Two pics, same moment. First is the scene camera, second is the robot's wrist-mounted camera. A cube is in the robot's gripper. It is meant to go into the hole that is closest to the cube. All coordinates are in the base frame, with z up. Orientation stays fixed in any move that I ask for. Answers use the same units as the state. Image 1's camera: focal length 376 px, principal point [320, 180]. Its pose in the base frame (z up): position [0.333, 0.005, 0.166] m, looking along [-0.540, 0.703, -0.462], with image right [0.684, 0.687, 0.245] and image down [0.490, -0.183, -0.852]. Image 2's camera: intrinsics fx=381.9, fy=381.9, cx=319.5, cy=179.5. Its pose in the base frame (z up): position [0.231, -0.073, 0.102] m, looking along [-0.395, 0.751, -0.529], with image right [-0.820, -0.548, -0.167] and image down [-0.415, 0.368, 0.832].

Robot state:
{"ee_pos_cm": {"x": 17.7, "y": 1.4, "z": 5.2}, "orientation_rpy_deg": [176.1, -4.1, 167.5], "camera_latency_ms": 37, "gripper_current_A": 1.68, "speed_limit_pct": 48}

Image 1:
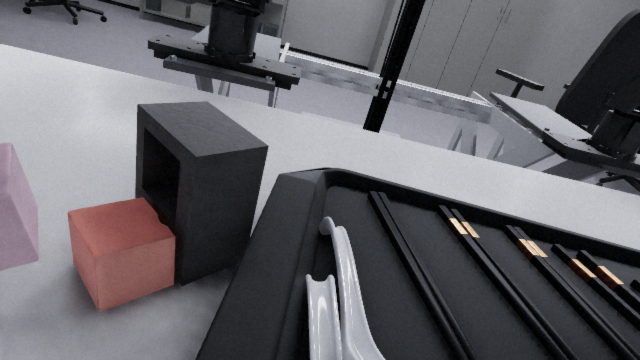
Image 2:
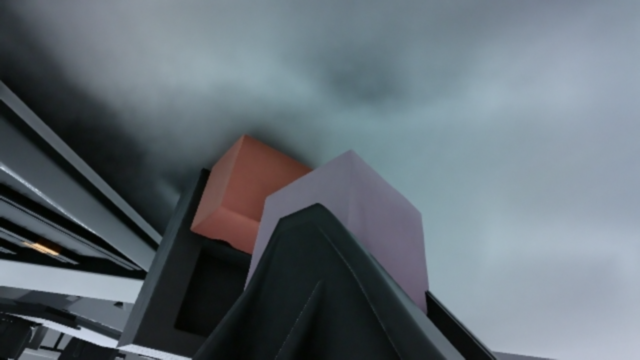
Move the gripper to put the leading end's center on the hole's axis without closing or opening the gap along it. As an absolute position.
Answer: {"x": 17.7, "y": 1.4, "z": 5.2}
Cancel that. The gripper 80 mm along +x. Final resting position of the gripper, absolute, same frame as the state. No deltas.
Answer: {"x": 25.7, "y": 1.4, "z": 5.2}
